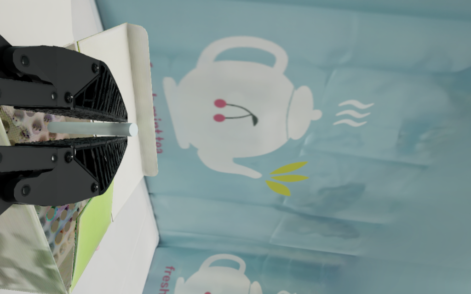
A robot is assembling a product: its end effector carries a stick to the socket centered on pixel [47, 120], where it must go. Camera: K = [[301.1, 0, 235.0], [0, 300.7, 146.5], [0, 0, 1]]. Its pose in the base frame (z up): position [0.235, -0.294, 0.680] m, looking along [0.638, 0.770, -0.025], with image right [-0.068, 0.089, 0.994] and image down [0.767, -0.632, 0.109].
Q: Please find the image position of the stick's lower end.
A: (51, 127)
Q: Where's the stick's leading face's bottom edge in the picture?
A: (51, 132)
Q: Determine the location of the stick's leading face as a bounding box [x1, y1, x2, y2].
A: [46, 121, 56, 132]
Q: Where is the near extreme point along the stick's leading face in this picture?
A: (46, 126)
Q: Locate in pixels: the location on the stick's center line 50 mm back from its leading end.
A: (107, 129)
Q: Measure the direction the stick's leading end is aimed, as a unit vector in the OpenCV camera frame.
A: [-0.94, -0.05, 0.34]
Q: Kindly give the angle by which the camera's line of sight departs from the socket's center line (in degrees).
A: 56°
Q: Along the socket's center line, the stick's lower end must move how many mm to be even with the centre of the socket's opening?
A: 4 mm
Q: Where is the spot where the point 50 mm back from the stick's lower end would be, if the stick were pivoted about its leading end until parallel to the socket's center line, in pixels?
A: (121, 134)
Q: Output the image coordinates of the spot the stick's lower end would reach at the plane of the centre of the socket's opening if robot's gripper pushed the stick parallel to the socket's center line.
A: (46, 126)
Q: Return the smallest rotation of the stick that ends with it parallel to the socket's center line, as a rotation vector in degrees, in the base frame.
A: [-12, 14, 0]
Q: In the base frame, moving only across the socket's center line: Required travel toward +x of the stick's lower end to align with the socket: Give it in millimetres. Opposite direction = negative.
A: -4
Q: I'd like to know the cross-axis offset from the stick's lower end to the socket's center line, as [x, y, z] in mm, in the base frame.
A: [-3.5, 3.2, 0.0]
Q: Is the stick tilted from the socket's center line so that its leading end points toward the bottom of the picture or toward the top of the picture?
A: Down
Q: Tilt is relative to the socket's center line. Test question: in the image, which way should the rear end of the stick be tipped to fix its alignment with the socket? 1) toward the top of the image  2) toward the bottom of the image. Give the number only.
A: 2
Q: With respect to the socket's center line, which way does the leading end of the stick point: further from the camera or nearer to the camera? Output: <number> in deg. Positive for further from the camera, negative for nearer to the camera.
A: 18
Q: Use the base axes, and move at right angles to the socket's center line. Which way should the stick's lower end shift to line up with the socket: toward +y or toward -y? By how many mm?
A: +y, 3 mm
